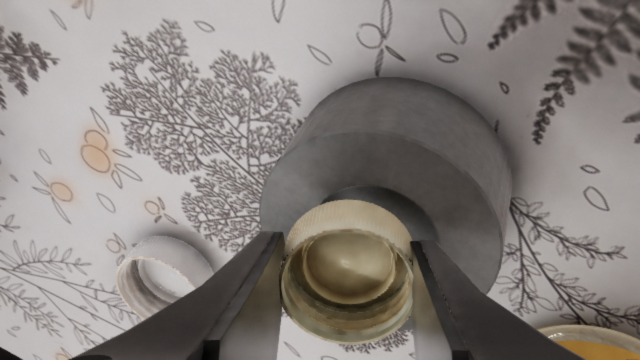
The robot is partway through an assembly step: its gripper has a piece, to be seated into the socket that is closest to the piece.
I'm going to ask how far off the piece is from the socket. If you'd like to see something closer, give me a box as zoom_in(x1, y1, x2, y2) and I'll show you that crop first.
zoom_in(260, 80, 500, 320)
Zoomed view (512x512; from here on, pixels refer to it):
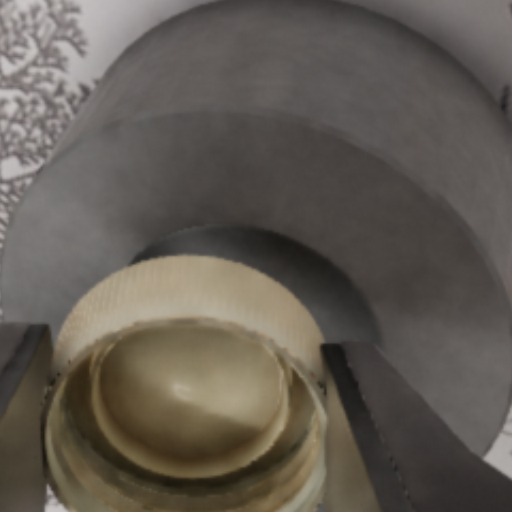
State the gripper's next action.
Swing the piece's tail end 11° to the left and 11° away from the viewer, pivoting on its leading end. Shift the piece 4 mm to the right and 4 mm away from the viewer. Then guide it straight in.
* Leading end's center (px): (190, 375)
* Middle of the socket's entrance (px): (244, 340)
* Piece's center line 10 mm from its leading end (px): (187, 428)
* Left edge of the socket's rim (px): (116, 288)
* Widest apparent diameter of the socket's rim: 279 px
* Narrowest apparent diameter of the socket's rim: 212 px
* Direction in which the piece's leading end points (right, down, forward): [0.07, -0.45, 0.89]
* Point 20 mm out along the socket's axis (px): (200, 453)
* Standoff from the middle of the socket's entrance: 14 mm
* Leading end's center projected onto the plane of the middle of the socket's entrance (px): (221, 302)
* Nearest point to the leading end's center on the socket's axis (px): (215, 415)
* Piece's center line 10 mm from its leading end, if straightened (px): (165, 435)
